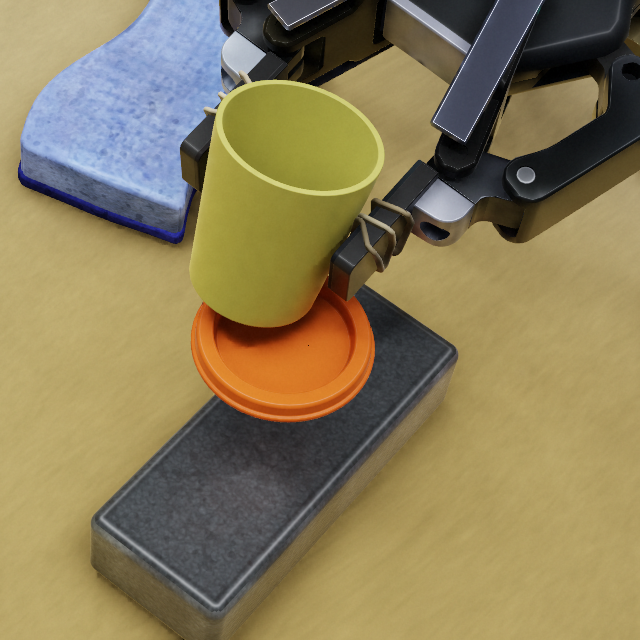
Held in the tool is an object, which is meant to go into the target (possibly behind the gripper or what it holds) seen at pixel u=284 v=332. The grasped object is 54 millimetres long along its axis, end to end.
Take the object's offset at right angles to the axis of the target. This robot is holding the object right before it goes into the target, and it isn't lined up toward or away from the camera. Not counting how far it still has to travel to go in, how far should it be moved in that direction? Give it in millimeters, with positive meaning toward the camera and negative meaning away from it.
+10 mm
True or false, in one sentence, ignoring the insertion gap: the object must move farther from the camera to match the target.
False, it must not move farther from the camera.
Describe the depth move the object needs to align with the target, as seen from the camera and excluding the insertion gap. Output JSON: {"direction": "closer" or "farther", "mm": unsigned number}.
{"direction": "closer", "mm": 10}
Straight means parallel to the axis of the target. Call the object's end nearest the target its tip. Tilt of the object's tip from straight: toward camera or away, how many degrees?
Toward, 11°
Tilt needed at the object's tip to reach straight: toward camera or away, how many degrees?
Away, 11°
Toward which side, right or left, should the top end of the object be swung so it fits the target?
left
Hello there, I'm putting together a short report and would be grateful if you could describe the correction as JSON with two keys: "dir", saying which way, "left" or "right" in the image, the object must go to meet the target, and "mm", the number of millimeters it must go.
{"dir": "right", "mm": 11}
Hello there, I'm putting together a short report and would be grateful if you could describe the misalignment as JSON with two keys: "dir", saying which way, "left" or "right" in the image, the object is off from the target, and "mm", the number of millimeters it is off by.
{"dir": "left", "mm": 11}
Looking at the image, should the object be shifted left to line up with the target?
No
